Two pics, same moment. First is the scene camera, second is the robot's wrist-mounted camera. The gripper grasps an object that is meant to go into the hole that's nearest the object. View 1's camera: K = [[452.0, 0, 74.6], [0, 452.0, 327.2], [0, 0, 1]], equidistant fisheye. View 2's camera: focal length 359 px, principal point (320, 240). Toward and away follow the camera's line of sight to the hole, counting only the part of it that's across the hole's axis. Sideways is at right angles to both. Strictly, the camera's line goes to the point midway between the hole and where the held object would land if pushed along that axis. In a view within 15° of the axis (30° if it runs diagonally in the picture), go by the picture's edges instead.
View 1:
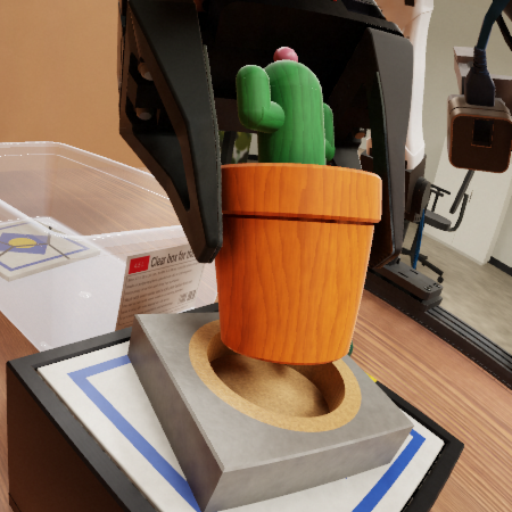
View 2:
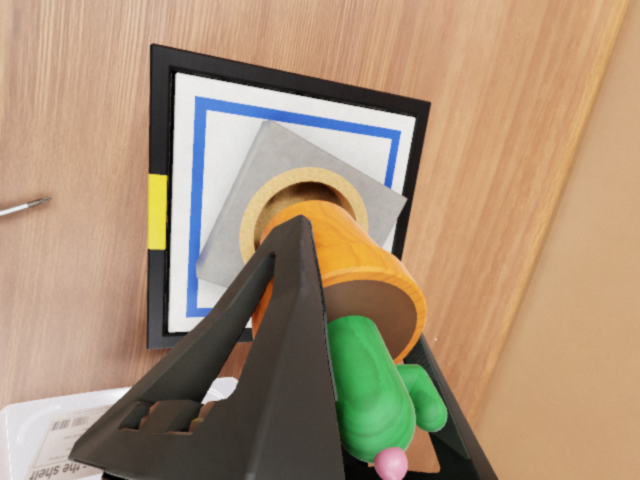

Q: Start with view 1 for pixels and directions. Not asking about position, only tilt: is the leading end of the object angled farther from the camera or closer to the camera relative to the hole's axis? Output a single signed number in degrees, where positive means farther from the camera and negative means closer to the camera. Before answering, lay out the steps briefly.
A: If it were straight, the object would be seen about 62° from end-on
It's seen about 74° from end-on
Its rear end leans 74 - 62 = 12° farther from the camera, so its leading end points closer to the camera
=> -12
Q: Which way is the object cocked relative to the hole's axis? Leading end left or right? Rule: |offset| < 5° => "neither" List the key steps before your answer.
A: Leading end at (284, 343)
50 mm back along its center line: (292, 191)
If it were straight, that would be at (330, 200)
The difference has a component of 40.8 px left
At about 3.22 px/mm, that's 40.8 / 3.22 = 12.7 mm
Its rear end leans asin(12.7 / 50) = 15° that way, so its leading end points right
=> right
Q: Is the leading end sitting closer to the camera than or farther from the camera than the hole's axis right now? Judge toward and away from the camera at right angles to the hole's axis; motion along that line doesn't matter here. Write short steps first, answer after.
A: View 1: leading end at (284, 343), hole at (278, 366)
View 2: leading end at (309, 243), hole at (307, 235)
Let g be the gap along the axis, d the offset away from view 1's camera, and s the offset to the right in view 1
s ≈ -0.6 mm
In view 1 it looks 7.7 mm out along the axis: 0.86 g + 0.51 d = 7.7
In view 2 it looks 2.2 mm across the axis (down is positive): 0.86 d - 0.51 s = 2.2
Solving: g = 7.6 mm, d = 2.2 mm
=> farther
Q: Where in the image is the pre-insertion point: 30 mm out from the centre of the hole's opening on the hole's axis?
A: (306, 287)
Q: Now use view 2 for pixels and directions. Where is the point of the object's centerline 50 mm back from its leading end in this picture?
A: (340, 325)
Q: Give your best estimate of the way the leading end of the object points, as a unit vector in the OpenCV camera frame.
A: [-0.23, -0.55, 0.80]
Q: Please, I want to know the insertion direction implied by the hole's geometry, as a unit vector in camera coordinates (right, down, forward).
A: [-0.35, -0.27, 0.90]
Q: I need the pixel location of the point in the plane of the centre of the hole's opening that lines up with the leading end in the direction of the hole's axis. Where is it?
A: (304, 238)
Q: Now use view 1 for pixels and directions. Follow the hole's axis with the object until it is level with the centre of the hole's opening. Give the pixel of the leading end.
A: (277, 362)
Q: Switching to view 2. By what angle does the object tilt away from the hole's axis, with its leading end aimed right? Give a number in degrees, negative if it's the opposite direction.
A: 6
